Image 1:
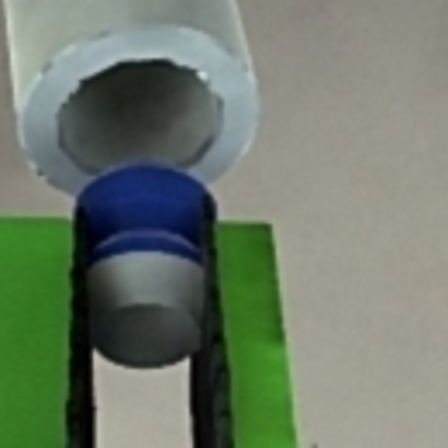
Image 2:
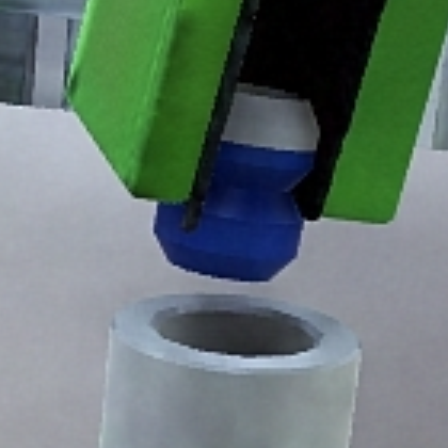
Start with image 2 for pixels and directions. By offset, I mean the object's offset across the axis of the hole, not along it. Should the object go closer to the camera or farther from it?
Closer
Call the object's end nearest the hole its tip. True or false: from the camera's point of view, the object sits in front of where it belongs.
False
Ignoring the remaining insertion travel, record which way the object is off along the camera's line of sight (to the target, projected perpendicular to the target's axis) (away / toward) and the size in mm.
Away, 4.8 mm
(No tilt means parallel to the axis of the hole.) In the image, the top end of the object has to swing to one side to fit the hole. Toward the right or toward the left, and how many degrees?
Toward the left, 5°
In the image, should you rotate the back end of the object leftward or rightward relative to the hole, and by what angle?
Leftward, 5°
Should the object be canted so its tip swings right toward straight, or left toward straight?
Right
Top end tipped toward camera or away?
away
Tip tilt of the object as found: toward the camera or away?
As found, the tip is tilted 6° toward the camera.
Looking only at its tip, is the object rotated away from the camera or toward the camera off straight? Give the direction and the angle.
Toward the camera, 6°
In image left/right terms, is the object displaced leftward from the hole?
Yes
